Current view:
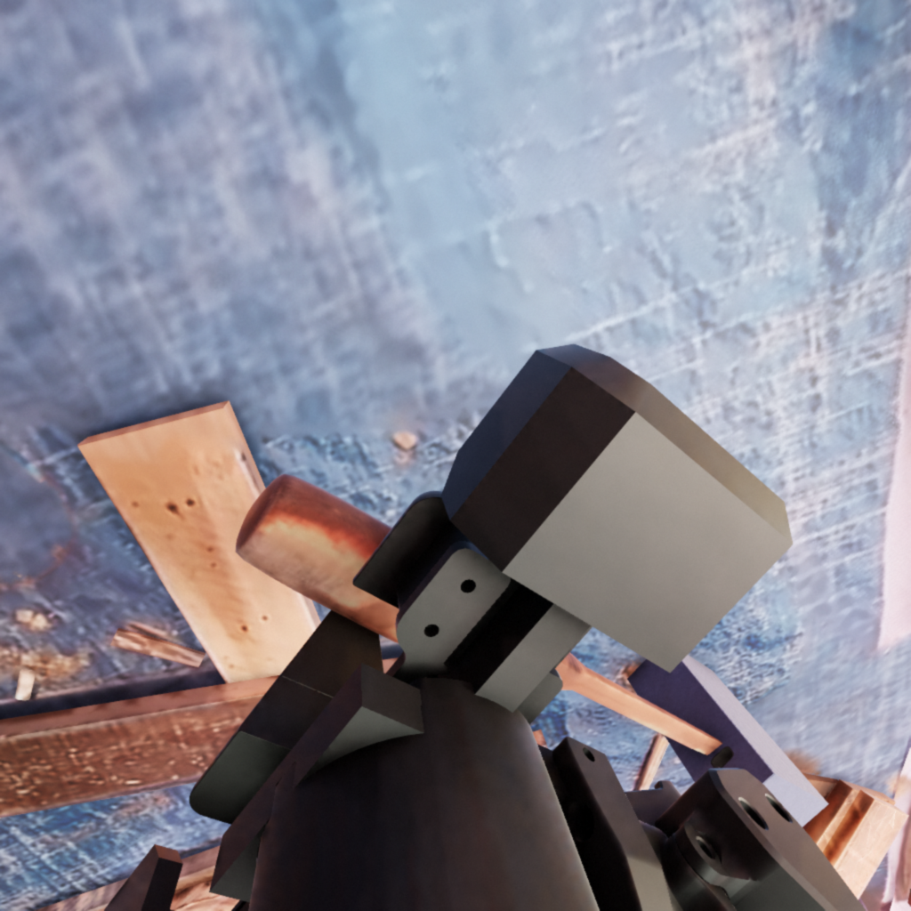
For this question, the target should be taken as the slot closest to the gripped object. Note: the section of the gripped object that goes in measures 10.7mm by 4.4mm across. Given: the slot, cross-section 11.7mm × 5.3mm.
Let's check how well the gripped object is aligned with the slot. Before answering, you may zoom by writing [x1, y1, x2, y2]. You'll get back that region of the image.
[660, 700, 760, 800]
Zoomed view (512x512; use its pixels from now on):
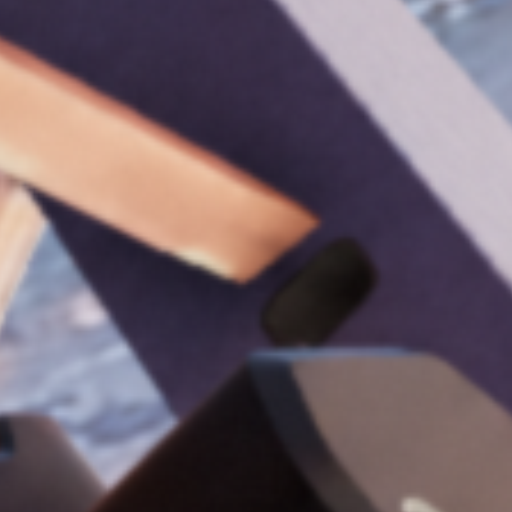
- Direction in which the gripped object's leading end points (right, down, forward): [0.77, 0.53, 0.37]
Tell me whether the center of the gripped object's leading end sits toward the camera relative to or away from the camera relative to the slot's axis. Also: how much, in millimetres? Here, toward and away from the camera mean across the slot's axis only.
3 mm away
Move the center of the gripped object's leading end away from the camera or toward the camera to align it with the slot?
Toward
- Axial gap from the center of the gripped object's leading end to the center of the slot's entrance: 3 mm
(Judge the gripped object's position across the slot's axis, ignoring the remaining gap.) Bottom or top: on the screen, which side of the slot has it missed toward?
top
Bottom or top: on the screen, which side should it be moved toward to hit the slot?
bottom
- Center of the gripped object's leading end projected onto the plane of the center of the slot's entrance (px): x=295, y=258
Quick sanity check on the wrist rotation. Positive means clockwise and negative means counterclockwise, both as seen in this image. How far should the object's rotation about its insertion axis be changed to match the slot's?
-5.0°
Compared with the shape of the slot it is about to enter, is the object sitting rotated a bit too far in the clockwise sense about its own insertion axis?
Yes
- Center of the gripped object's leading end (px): x=279, y=250
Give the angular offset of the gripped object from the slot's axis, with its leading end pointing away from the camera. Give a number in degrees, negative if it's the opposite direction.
-0.6
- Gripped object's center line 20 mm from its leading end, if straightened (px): x=160, y=184
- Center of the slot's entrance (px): x=319, y=297
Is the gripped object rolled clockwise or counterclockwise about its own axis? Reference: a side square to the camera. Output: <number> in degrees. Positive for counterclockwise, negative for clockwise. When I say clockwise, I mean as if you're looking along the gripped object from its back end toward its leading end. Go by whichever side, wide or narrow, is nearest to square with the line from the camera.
-31.9
